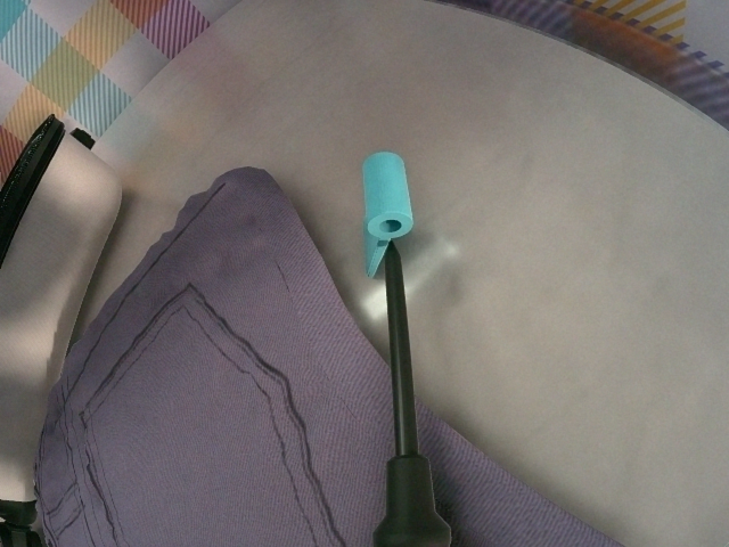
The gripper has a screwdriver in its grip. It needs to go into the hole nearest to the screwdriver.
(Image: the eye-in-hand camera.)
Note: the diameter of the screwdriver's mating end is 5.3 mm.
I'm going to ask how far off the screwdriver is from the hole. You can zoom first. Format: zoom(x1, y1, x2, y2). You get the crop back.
zoom(340, 180, 490, 330)
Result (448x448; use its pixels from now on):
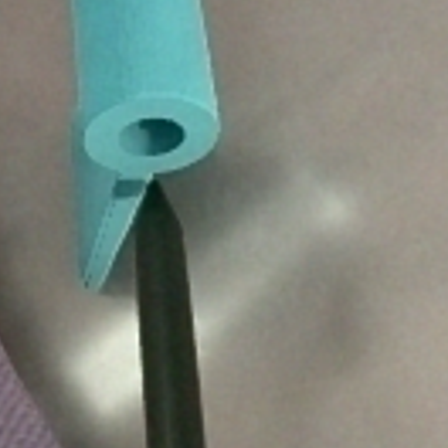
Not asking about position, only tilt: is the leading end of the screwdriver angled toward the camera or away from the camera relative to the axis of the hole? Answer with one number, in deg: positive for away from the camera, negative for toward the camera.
+12
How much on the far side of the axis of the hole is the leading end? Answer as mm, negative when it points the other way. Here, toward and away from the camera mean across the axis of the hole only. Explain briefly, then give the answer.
Leading end at (153, 184), hole at (151, 137)
Gap along the axis ≈ 0.3 mm
Pushed straight in, it lands at (153, 182)
Its miss has a component of 44.6 px away from the camera
Scale that way ≈ 5.23 px/mm
Offset = 44.6 / 5.23 = 8.5 mm
=> +8.5
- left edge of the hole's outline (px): (117, 141)
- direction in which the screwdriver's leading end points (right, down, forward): [-0.02, -0.78, 0.63]
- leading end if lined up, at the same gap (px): (151, 140)
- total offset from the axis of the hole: 8.5 mm
